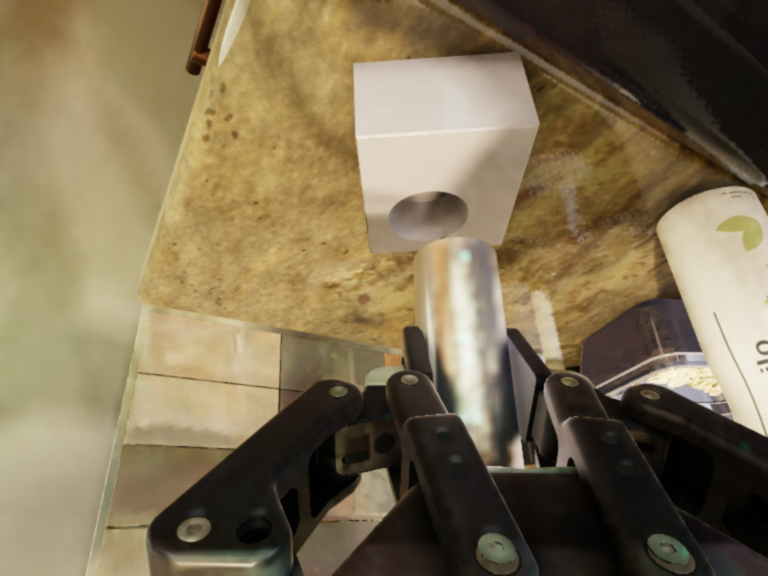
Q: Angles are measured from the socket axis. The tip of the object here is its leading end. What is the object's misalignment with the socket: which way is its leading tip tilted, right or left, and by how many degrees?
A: Right, 3 degrees
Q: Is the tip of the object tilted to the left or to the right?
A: The tip is tilted to the right.
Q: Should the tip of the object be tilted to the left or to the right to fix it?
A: The tip should be tilted to the left.
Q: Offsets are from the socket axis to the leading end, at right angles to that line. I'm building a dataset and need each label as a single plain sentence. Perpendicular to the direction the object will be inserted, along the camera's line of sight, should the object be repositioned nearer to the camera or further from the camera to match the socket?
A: It should be repositioned further from the camera.
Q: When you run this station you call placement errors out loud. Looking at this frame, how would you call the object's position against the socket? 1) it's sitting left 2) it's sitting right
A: 2
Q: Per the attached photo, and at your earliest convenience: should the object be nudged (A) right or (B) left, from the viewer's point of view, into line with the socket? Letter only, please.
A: B
